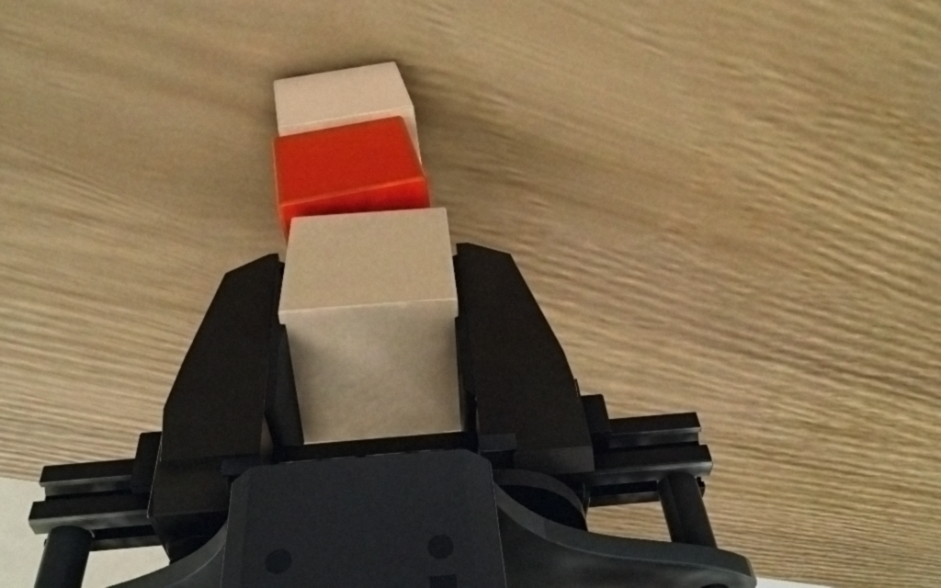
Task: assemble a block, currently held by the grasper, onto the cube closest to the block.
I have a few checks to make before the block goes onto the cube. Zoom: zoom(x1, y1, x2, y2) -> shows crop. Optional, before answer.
zoom(170, 90, 530, 450)
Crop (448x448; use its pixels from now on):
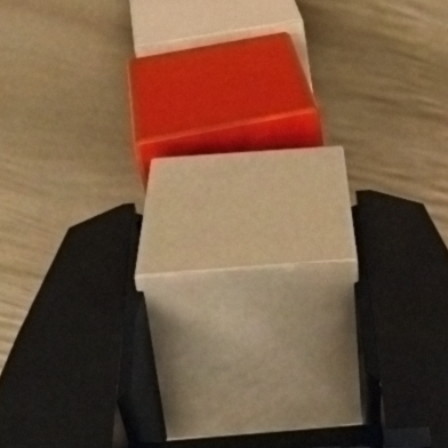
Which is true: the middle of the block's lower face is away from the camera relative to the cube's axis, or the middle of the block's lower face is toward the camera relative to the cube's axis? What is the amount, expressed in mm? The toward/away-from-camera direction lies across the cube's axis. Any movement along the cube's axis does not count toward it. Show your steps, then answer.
Leading end at (256, 230), cube at (241, 201)
Gap along the axis ≈ 6.2 mm
Pushed straight on, it lands at (251, 209)
Its miss has a component of 10.2 px away from the camera
Scale that way ≈ 5.14 px/mm
Offset = 10.2 / 5.14 = 2.0 mm
Final answer: away, 2.0 mm
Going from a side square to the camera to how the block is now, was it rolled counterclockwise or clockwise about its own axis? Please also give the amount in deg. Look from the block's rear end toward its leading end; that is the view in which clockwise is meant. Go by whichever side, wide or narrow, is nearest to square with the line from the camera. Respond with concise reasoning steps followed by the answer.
Across its leading end, its midline runs from (164, 237) to (346, 224)
Square to the camera, that would run from (163, 230) to (346, 230)
So it's rolled about 5° counterclockwise
Final answer: counterclockwise, 5°
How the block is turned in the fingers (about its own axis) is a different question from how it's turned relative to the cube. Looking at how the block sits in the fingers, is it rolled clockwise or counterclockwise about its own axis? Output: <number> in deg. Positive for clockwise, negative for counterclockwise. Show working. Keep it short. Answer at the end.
Across its leading end, its midline runs from (164, 237) to (346, 224)
Square in the fingers, that would run from (164, 237) to (346, 224)
So it's rolled about 0°
Final answer: 0
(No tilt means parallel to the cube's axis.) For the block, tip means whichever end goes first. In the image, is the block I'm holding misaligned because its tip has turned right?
Yes
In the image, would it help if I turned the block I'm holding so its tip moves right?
No
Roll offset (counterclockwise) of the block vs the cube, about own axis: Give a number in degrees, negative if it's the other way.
-4
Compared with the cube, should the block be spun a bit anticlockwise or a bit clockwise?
anticlockwise
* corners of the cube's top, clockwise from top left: (129, 142), (320, 107), (340, 253), (167, 288)
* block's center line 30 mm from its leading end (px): (256, 354)
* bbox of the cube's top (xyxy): [129, 107, 340, 288]
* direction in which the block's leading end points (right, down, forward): [-0.09, -0.58, 0.81]
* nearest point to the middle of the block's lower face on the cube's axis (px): (245, 222)
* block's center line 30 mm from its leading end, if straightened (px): (282, 351)
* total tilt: 7°
